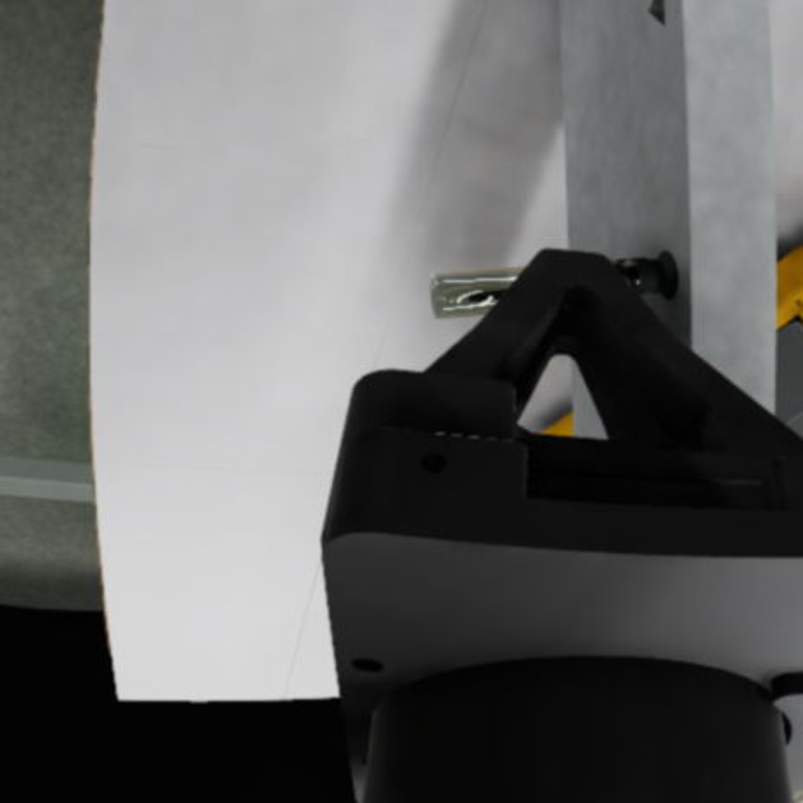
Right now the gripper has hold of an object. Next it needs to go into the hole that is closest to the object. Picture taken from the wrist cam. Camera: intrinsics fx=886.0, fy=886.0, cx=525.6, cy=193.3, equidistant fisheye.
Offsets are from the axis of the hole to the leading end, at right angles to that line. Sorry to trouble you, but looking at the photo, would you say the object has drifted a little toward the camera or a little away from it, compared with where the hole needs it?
away
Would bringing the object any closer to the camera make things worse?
No
